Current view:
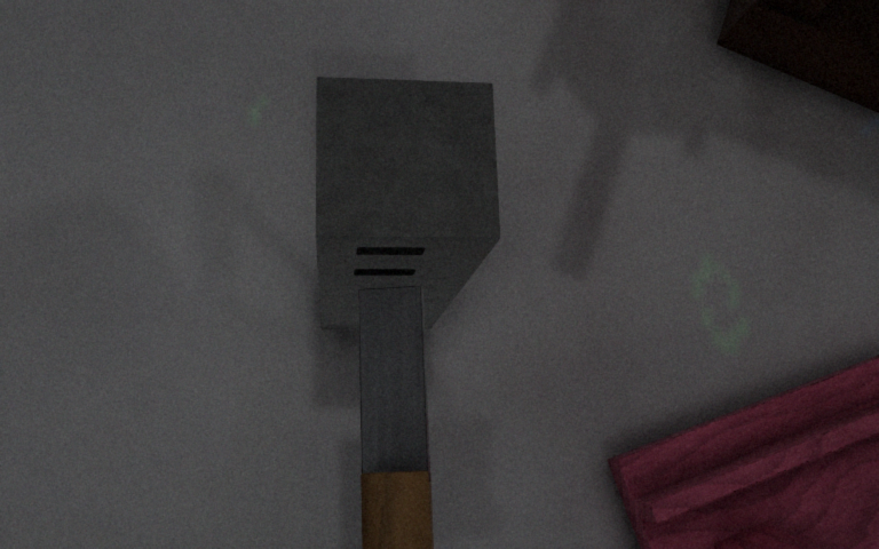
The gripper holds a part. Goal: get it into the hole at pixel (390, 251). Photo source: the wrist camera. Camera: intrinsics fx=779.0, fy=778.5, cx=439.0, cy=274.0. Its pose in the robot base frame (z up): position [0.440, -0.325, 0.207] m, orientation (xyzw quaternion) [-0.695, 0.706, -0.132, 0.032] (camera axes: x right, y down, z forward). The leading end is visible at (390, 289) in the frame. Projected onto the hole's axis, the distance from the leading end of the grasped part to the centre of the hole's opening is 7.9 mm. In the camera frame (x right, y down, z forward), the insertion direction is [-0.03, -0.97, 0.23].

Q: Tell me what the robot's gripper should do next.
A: Twist the part 12 degrees clockwise, as seen from its rear end. Shift the part 6.1 mm away from the camera. Then slide it straight in.

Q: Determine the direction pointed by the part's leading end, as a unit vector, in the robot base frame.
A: [1.00, 0.01, -0.01]

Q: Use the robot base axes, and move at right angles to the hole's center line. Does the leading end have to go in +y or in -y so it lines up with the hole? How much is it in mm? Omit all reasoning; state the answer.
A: -y, 0.6 mm

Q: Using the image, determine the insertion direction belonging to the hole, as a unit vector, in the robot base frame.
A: [1.00, 0.00, 0.00]

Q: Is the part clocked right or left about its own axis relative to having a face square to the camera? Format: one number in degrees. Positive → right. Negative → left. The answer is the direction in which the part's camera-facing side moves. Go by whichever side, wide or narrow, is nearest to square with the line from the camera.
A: -8

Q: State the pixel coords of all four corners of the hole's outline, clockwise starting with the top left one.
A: (357, 247), (425, 247), (422, 255), (356, 254)

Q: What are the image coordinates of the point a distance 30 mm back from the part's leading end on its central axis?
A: (396, 485)

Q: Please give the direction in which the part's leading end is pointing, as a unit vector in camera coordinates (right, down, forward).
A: [-0.04, -0.97, 0.23]

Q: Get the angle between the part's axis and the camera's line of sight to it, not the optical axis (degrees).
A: 77 degrees

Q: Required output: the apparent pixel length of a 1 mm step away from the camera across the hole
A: 1.5

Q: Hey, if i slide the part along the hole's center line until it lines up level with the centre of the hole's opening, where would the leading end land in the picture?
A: (390, 241)

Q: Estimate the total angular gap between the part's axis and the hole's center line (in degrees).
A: 1 degree
